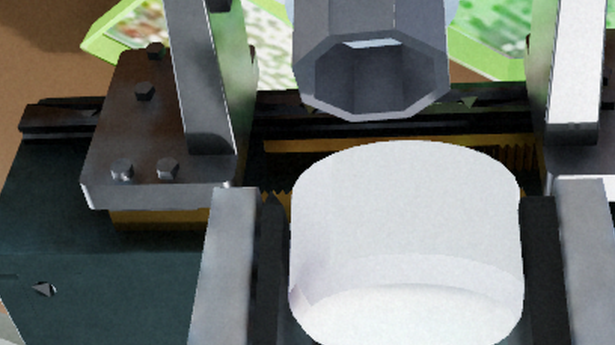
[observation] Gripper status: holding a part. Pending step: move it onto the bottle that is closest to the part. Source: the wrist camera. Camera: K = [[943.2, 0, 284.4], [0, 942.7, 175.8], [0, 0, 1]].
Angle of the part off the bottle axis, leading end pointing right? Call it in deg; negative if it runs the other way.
0
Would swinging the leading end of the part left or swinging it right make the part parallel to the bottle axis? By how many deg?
0°
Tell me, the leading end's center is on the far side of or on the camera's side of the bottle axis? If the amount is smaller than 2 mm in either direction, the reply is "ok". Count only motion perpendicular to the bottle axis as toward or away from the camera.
ok
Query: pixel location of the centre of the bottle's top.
x=371, y=78
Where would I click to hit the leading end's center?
x=403, y=200
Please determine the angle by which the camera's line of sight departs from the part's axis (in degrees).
61°
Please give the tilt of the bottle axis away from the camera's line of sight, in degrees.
55°
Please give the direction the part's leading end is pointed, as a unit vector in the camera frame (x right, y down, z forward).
[0.04, -0.87, 0.50]
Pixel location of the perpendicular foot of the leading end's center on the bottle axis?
x=371, y=198
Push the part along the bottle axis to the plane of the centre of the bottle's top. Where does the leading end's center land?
x=401, y=80
